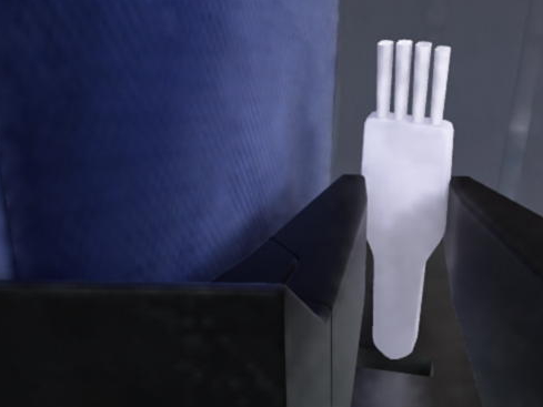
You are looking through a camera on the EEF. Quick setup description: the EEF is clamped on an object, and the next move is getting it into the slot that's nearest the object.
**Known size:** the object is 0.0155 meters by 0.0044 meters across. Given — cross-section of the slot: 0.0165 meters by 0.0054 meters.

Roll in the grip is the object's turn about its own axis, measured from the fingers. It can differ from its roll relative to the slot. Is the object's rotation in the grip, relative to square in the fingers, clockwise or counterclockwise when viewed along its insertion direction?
Clockwise
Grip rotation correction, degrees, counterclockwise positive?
+19.3°
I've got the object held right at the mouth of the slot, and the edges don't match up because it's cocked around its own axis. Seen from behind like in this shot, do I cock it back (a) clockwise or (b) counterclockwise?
b
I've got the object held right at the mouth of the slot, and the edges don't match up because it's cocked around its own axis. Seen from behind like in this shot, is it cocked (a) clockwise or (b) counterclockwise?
a
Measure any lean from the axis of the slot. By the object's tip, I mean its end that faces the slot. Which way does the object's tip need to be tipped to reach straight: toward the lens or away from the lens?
Toward the lens, by 2.1°.
